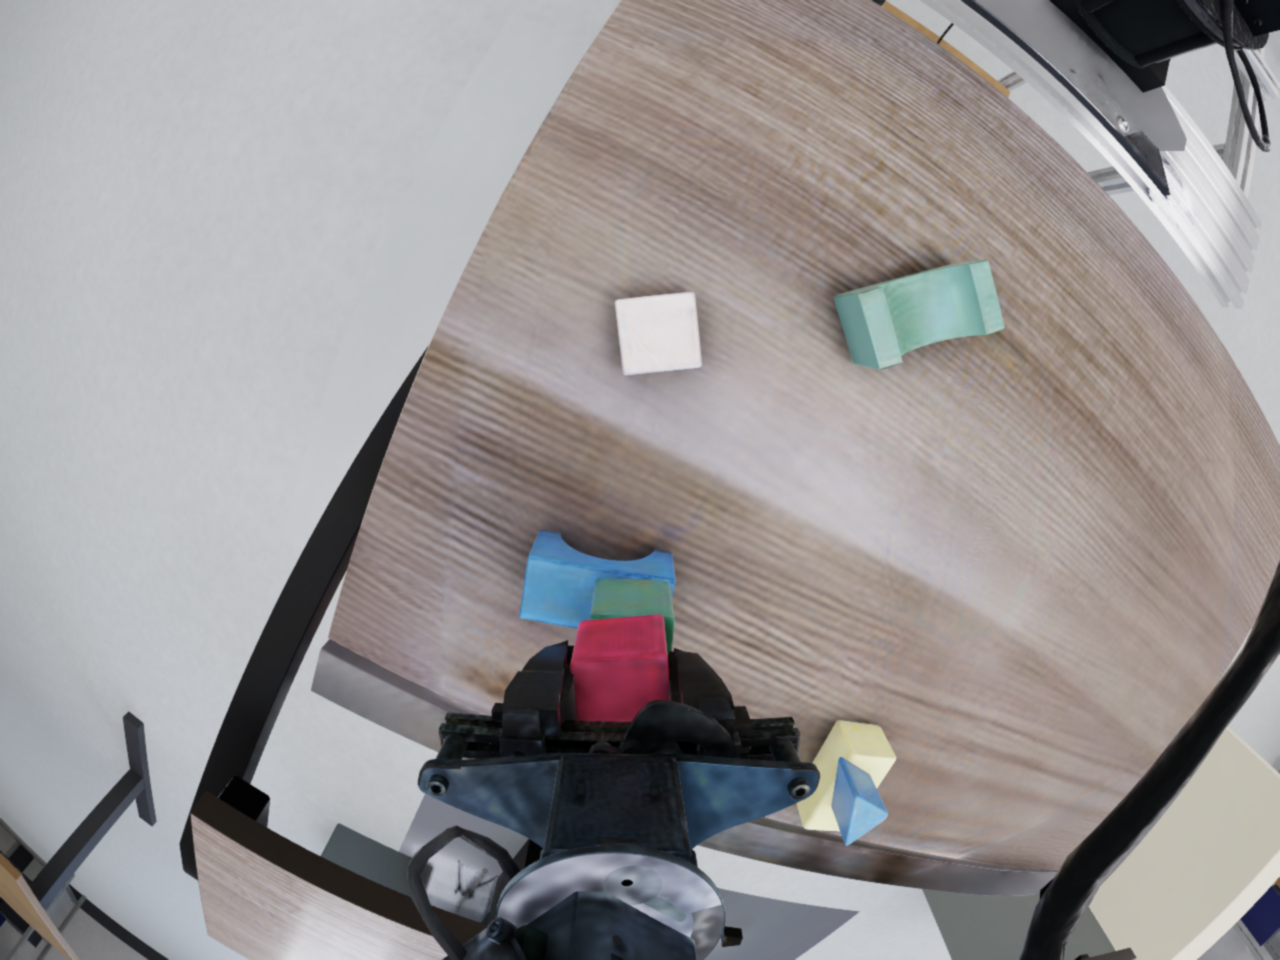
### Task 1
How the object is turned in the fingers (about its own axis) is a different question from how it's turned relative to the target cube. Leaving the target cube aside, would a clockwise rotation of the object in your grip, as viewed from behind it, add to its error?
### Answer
No
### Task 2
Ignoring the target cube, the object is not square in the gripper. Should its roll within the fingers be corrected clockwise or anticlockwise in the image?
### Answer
Clockwise
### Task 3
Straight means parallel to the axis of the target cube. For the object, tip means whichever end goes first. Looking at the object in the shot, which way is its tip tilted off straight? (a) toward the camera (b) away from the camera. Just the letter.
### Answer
b
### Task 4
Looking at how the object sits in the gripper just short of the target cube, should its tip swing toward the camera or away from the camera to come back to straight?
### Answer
Its tip should swing 3.6° toward the camera.
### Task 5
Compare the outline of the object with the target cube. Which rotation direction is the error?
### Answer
Counterclockwise
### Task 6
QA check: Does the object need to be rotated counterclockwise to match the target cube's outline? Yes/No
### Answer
No
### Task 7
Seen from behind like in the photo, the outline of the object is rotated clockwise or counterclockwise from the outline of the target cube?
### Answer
counterclockwise
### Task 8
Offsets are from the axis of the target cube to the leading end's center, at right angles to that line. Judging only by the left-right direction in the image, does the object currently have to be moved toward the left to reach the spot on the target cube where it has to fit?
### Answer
No
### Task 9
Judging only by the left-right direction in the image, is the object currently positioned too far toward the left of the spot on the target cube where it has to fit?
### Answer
Yes
